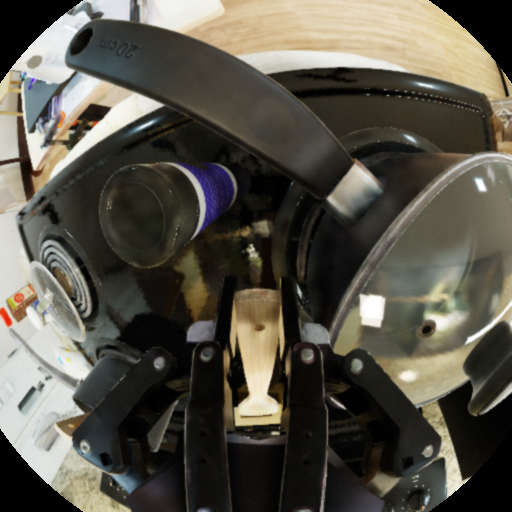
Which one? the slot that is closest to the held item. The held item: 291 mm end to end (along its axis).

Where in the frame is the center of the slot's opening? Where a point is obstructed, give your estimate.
[255, 414]
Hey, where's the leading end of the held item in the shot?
[258, 414]
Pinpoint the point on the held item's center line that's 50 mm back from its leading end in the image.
[258, 407]
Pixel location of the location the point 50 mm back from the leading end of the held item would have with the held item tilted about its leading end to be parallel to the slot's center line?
[250, 416]
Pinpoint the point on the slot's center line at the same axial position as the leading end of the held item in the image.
[255, 414]
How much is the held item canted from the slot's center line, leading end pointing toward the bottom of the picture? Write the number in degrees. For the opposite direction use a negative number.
15
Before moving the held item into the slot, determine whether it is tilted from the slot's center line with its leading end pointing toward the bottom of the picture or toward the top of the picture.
down
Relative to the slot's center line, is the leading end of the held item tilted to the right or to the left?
left
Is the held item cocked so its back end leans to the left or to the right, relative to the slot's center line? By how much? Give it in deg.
right, 12 degrees
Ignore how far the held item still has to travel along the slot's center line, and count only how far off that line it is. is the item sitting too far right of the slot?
yes
